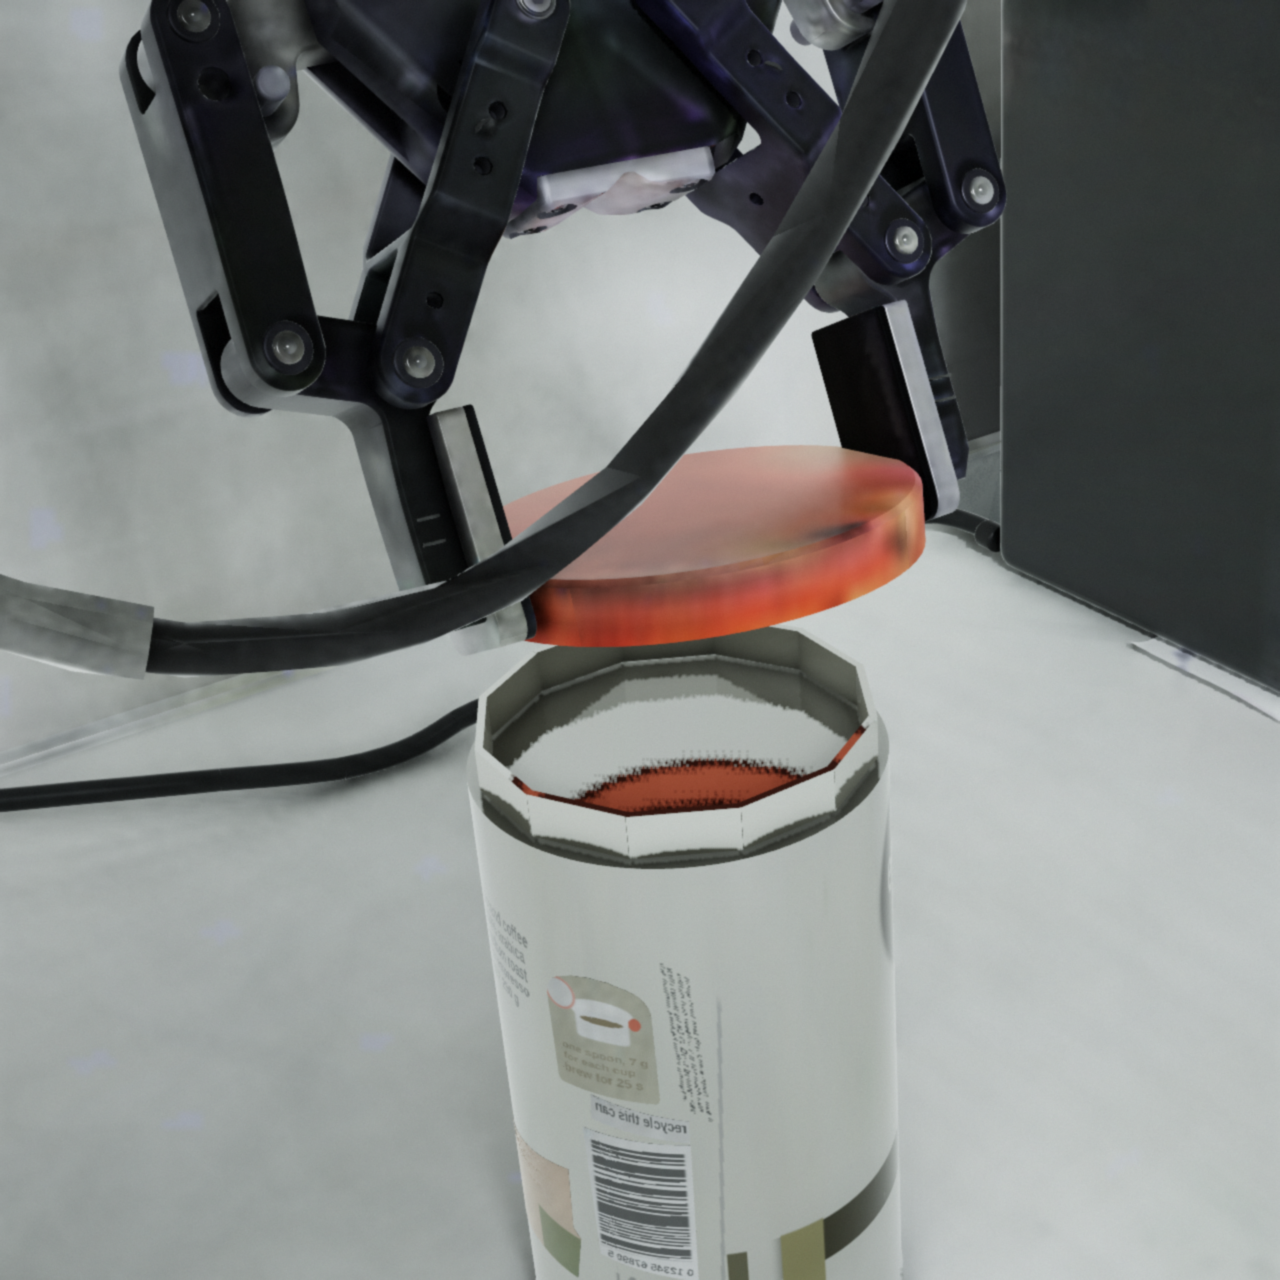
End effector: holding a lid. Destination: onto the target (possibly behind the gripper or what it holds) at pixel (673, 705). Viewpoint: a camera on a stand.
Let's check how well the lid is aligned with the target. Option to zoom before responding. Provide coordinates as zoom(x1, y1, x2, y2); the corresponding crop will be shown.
zoom(270, 250, 1040, 1020)
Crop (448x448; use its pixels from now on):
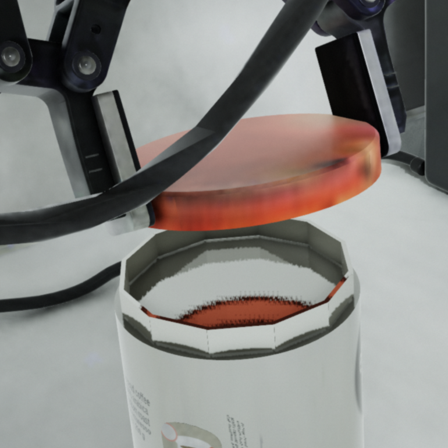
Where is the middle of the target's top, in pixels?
(234, 265)
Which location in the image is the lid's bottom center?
(248, 184)
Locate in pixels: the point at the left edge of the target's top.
(117, 274)
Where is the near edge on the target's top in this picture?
(238, 328)
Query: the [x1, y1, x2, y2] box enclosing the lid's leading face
[117, 146, 381, 231]
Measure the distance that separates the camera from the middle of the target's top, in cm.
34.2 cm
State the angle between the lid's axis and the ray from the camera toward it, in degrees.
74
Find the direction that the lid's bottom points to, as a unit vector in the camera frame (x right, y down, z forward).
[0.16, 0.94, 0.31]
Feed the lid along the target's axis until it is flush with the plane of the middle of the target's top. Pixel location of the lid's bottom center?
(253, 258)
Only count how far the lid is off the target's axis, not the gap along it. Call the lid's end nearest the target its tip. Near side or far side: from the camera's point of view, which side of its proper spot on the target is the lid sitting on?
Far side
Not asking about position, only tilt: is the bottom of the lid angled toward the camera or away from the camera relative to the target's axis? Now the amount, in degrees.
9° toward
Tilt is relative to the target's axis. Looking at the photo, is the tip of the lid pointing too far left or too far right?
It's pointing too far right.
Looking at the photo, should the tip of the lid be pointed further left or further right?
It should be pointed further left.
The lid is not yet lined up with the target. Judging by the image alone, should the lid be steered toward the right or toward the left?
Toward the left
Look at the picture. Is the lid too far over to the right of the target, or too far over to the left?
right
